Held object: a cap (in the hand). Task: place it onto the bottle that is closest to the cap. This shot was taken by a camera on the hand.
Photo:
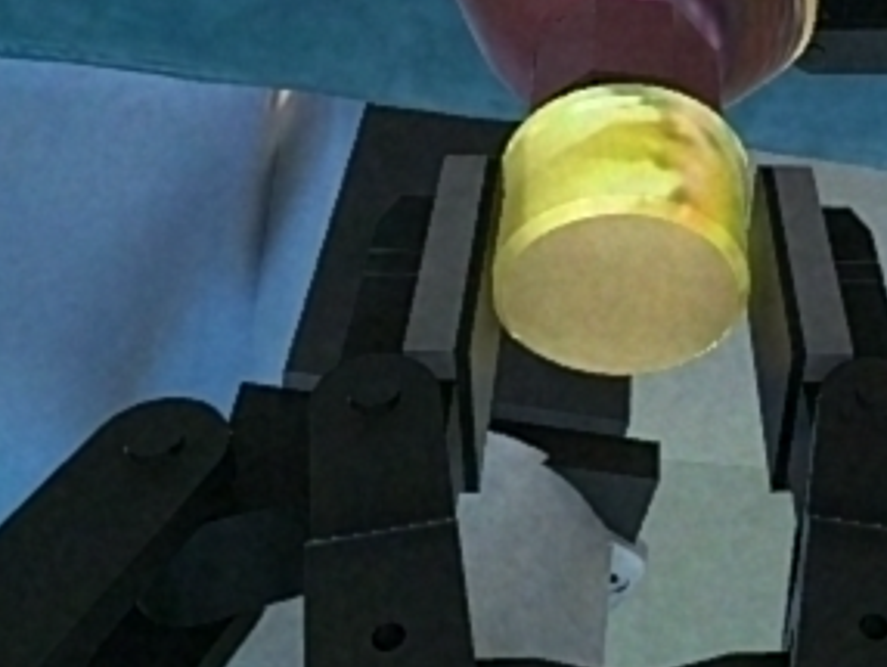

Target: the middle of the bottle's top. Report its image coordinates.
(623, 153)
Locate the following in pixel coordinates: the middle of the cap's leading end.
(626, 181)
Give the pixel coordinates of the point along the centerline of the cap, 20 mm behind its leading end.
(625, 284)
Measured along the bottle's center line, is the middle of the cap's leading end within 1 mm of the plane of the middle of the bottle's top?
no
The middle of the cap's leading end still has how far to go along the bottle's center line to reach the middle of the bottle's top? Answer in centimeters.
0.43 cm
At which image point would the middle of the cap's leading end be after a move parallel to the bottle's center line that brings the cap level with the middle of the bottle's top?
(626, 162)
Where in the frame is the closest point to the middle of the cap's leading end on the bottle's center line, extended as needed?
(623, 172)
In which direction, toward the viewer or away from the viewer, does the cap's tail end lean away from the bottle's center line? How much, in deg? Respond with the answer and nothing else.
away, 0.5°
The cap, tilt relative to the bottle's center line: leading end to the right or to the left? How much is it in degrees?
left, 0.8°
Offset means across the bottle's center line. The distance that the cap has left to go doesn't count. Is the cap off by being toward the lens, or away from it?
Away from the lens, 1.6 mm.
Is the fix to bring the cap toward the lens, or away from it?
Toward the lens, 1.6 mm.
